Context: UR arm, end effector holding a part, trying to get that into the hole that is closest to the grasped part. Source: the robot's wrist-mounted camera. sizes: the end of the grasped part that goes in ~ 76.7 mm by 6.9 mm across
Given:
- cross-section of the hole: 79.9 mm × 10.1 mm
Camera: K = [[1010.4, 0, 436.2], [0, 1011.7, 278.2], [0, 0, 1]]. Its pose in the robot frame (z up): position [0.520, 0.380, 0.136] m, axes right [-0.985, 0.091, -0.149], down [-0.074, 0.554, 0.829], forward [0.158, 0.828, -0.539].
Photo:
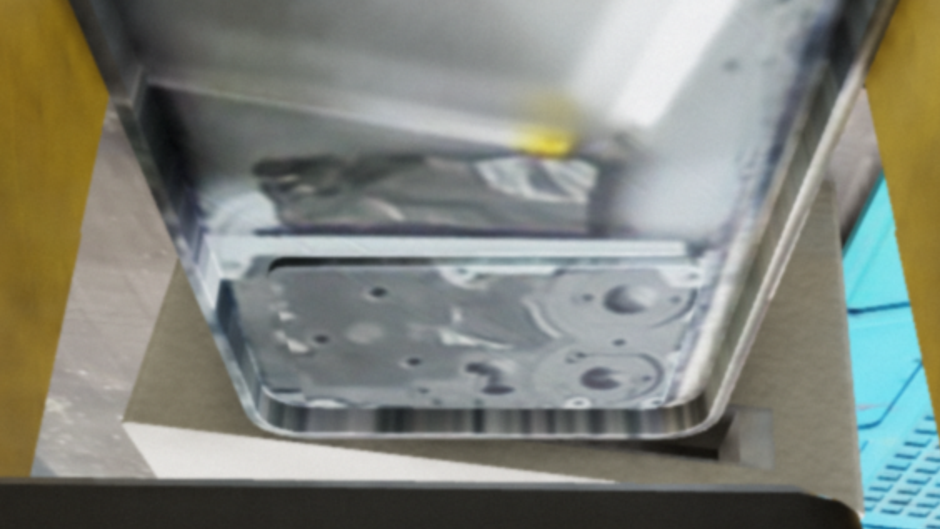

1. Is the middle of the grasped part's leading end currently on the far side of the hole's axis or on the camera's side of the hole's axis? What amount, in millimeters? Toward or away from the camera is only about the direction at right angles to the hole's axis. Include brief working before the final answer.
Leading end at (480, 420), hole at (503, 407)
Gap along the axis ≈ 1.2 mm
Pushed straight in, it lands at (480, 423)
Its miss has a component of 16.3 px towards the camera
Scale that way ≈ 5.28 px/mm
Offset = 16.3 / 5.28 = 3.1 mm
Answer: 3.1 mm to the camera's side
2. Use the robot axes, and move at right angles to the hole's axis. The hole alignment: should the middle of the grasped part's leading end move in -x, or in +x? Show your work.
Move right ≈ 4.0 mm, along [-0.99, 0.06, -0.09]
Move away from the camera ≈ 3.1 mm, along [0.09, -0.01, -1.00]
x: 4.0 × -0.99 + 3.1 × 0.09 = -3.7 mm
Answer: -x
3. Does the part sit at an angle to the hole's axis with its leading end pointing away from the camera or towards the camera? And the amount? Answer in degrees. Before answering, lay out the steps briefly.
If it were straight, the part would be seen about 25° from end-on
It's seen about 26° from end-on
Its tail end leans 26 - 25 = 1° away from the camera, so its leading end points towards the camera
Answer: 1° towards
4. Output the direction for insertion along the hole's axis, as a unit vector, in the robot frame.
[0.06, 1.00, 0.00]
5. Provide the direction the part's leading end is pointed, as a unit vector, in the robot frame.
[0.05, 1.00, 0.01]
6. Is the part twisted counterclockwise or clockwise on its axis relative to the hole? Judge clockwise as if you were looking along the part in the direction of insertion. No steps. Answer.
Counterclockwise
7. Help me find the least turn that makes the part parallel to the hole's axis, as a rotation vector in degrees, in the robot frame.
[-1, 0, 0]
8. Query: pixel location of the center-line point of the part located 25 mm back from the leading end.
(480, 346)
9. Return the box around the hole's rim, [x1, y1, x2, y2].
[273, 357, 739, 462]
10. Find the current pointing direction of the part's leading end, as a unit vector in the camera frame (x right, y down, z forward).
[0.04, 0.56, 0.83]
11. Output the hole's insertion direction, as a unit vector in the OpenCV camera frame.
[0.03, 0.55, 0.84]
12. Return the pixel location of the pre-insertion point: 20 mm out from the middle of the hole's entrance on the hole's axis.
(506, 351)
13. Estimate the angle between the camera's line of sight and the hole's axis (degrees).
26
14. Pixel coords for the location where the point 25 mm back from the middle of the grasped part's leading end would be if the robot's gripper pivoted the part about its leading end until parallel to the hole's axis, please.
(480, 348)
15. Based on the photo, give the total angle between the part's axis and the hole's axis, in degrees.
1
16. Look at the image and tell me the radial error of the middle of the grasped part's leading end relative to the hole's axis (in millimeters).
5.0
